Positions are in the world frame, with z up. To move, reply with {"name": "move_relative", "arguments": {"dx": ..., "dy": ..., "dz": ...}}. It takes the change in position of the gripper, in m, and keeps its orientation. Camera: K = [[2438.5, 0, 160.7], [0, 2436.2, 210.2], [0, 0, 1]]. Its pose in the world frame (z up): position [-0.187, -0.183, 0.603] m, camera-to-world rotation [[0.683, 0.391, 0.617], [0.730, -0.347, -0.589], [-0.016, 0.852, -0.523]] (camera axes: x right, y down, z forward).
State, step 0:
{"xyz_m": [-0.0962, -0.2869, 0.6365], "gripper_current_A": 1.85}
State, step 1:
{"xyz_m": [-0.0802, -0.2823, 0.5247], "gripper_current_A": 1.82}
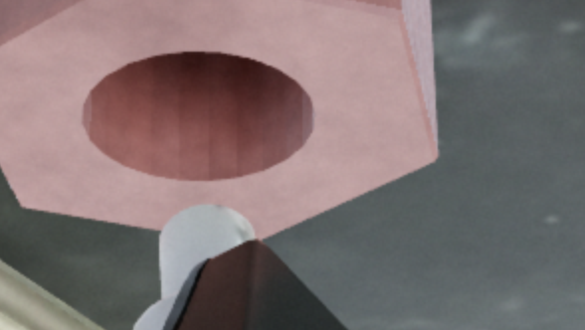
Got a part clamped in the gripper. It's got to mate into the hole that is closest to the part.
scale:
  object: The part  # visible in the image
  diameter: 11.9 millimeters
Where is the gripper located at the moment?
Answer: [-0.0802, -0.2823, 0.5247]
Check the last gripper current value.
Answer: 1.82 A
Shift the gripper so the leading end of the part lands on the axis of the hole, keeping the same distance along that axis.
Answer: {"name": "move_relative", "arguments": {"dx": -0.0031, "dy": 0.0019, "dz": 0.0000}}
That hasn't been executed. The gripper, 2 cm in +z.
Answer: {"name": "move_relative", "arguments": {"dx": 0.0000, "dy": 0.0000, "dz": 0.0200}}
